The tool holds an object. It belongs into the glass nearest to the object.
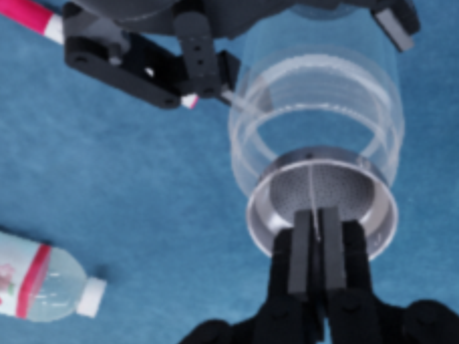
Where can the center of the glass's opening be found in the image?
[313, 170]
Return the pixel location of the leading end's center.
[321, 193]
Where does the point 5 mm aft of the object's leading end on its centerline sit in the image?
[321, 203]
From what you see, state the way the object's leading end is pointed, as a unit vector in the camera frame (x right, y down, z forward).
[0.06, -0.63, 0.78]
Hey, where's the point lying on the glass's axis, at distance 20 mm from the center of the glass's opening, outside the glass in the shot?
[311, 209]
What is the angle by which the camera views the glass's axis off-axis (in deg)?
43 degrees
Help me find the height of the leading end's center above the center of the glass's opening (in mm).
12.4 mm
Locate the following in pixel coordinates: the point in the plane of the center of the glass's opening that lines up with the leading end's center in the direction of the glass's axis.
[322, 170]
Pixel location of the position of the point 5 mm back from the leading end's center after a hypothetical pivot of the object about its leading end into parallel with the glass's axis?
[321, 204]
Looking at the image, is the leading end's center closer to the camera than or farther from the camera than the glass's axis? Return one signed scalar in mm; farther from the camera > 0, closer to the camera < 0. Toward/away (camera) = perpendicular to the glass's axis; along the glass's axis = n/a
0.0
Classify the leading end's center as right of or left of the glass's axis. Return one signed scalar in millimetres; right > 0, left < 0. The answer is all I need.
3.3
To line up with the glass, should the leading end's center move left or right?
left
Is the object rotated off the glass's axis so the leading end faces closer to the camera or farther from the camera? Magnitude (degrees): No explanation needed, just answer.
farther, 6 degrees
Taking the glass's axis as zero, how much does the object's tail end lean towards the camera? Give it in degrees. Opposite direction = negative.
6
